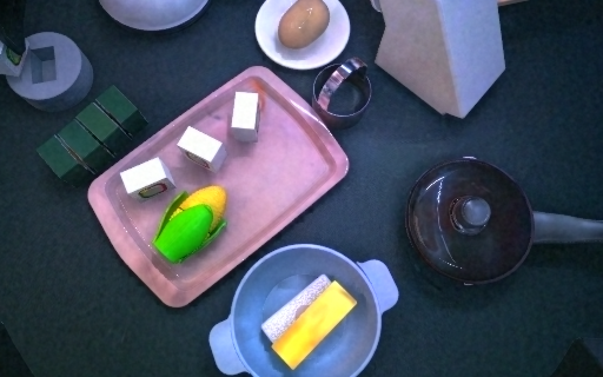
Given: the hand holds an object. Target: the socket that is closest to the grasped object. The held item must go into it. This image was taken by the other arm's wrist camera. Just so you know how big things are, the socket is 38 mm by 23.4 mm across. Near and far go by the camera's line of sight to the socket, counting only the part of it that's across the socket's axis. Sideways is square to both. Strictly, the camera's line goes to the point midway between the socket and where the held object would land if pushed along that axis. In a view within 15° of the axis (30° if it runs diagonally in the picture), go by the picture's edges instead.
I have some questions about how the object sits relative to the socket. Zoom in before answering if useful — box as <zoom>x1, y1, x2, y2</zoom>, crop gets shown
<zoom>0, 20, 120, 140</zoom>
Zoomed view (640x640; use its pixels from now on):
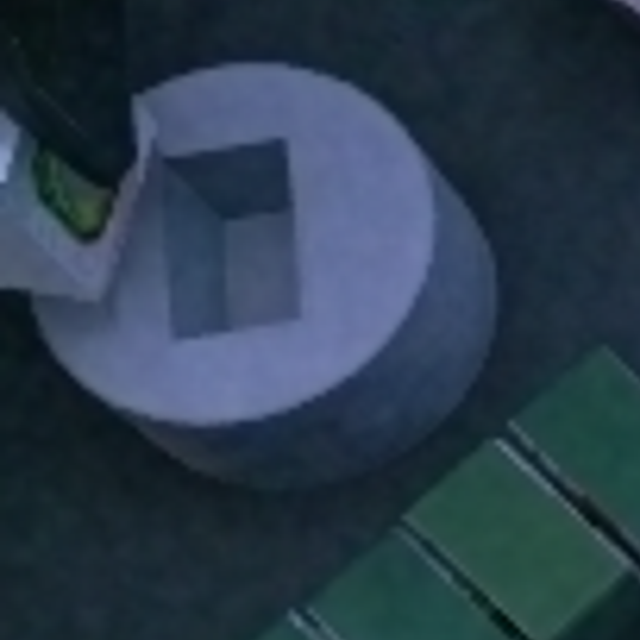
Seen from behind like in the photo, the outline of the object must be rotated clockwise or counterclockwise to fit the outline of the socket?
counterclockwise
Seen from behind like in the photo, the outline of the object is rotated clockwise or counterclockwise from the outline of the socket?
clockwise
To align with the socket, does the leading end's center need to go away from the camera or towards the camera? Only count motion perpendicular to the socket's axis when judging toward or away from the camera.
towards
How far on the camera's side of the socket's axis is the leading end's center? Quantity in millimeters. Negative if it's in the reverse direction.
-20
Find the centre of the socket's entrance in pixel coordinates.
(229, 238)
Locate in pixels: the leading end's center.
(70, 203)
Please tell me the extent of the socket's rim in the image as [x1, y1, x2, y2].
[158, 137, 302, 342]
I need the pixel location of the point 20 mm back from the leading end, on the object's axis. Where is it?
(13, 146)
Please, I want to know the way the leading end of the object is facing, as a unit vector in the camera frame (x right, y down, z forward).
[-0.11, 0.22, 0.97]
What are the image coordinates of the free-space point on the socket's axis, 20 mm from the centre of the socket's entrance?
(170, 179)
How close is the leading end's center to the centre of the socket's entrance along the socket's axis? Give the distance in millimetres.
7 mm
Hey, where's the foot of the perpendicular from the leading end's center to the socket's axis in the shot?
(208, 217)
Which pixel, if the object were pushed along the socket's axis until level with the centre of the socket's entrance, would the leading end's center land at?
(94, 224)
